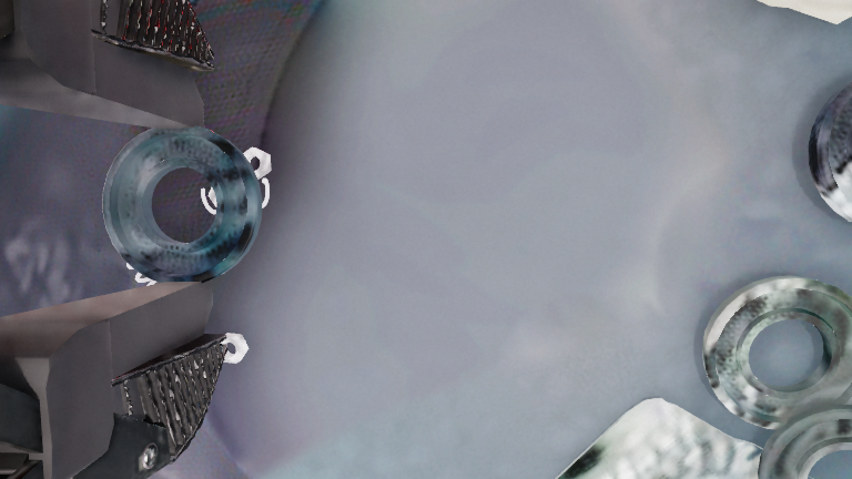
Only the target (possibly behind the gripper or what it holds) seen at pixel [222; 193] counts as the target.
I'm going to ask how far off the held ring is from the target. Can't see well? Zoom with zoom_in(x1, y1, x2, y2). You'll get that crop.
zoom_in(70, 70, 330, 330)
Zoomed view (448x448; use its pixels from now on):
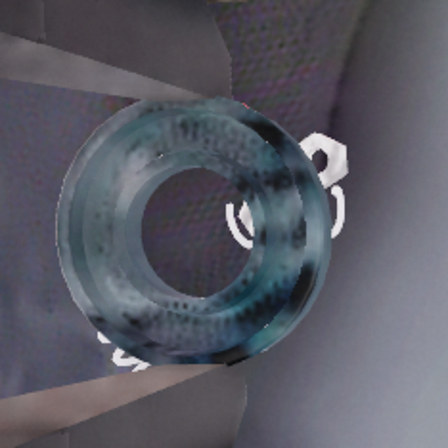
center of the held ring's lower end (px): [202, 232]
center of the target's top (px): [264, 212]
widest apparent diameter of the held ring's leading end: 268 px
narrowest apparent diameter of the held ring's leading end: 254 px
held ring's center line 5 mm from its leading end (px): [188, 232]
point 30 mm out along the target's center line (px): [176, 213]
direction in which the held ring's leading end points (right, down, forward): [0.10, -0.05, 0.99]
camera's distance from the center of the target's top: 20.2 cm
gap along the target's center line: 6.0 mm
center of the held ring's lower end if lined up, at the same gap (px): [248, 212]
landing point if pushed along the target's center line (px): [219, 231]

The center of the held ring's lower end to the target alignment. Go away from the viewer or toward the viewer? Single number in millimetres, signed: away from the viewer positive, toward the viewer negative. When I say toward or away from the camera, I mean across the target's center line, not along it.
-8.6

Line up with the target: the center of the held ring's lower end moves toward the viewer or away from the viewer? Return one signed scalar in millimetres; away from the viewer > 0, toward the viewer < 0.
-8.6
